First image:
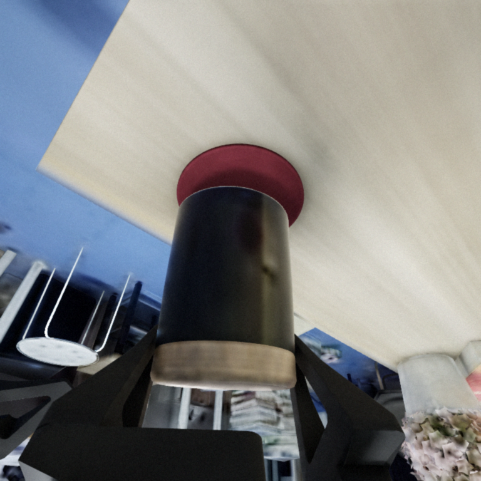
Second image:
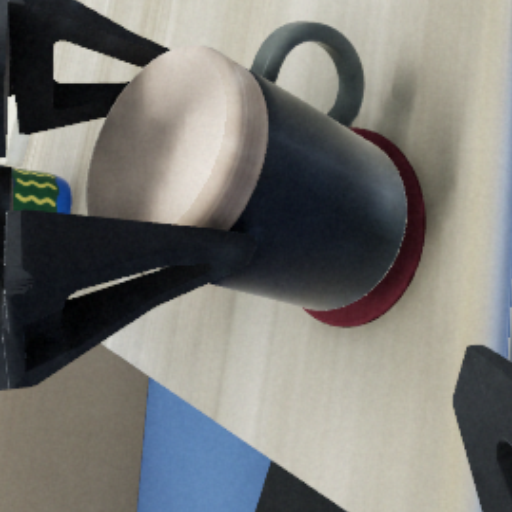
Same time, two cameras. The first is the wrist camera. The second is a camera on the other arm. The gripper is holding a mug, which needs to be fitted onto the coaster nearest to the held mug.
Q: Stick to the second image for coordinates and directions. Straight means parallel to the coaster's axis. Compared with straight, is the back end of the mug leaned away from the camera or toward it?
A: Toward the camera
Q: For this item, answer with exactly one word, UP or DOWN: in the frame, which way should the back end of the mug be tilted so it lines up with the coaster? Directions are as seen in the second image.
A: DOWN
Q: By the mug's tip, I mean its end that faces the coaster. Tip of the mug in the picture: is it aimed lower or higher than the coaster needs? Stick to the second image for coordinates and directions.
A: lower
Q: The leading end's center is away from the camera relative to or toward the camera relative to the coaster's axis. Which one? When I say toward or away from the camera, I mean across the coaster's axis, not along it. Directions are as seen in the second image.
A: Toward
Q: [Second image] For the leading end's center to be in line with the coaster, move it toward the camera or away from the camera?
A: Away
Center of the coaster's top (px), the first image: (240, 202)
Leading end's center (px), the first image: (232, 222)
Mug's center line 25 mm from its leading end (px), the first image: (231, 253)
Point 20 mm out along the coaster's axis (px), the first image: (240, 221)
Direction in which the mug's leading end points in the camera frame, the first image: [0.03, -0.86, 0.50]
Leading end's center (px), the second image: (327, 219)
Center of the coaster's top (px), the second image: (338, 222)
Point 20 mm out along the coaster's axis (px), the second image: (307, 216)
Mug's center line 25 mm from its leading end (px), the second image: (293, 205)
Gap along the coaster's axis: 15 mm
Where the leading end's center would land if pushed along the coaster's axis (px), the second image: (350, 224)
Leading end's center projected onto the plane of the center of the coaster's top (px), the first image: (233, 208)
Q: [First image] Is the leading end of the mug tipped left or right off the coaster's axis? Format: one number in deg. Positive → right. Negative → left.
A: 0
